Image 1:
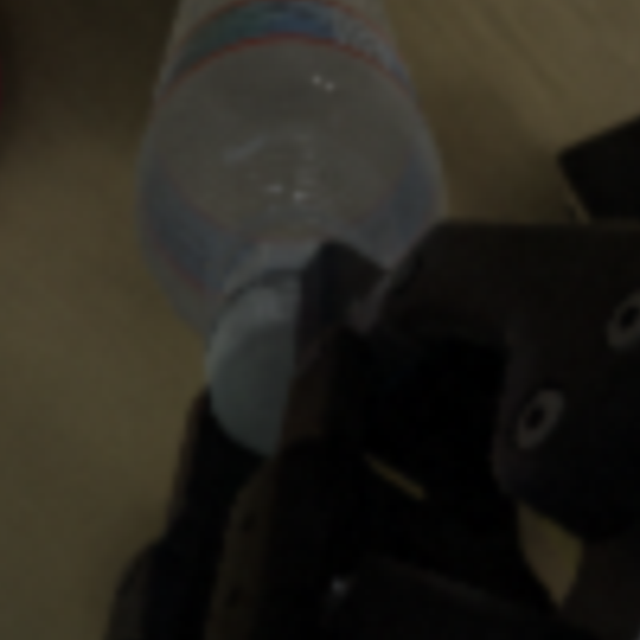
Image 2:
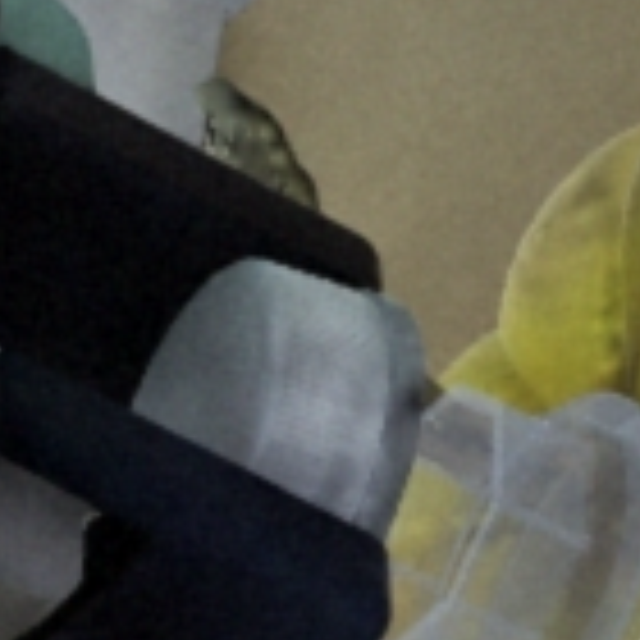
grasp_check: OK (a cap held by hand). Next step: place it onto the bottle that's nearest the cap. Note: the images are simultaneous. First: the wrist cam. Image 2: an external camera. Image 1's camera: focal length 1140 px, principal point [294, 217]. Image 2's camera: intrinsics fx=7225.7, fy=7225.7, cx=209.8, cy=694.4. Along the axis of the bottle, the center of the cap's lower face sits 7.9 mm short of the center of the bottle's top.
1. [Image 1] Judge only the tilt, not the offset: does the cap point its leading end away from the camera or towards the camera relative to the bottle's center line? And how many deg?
Towards, 2 degrees

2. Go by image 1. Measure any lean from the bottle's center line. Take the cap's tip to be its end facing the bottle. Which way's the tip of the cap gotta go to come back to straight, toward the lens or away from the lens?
Away
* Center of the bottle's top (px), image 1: [293, 318]
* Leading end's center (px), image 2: [331, 480]
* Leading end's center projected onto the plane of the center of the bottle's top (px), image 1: [292, 322]
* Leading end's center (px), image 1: [293, 346]
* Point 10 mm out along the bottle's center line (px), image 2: [310, 474]

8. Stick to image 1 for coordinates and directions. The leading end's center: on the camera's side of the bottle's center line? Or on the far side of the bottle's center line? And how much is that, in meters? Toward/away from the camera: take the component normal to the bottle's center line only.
Far side, 0.0007 m

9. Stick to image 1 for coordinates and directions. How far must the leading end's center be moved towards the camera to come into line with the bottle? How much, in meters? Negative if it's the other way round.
0.0007
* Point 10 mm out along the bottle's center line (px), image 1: [294, 349]
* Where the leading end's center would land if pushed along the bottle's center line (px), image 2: [417, 519]
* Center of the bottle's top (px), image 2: [419, 523]

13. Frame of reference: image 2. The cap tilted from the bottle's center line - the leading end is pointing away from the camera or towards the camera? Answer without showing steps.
Towards

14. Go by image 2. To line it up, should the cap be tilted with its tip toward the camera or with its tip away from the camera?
Tilt it 2° with its tip away from the camera.
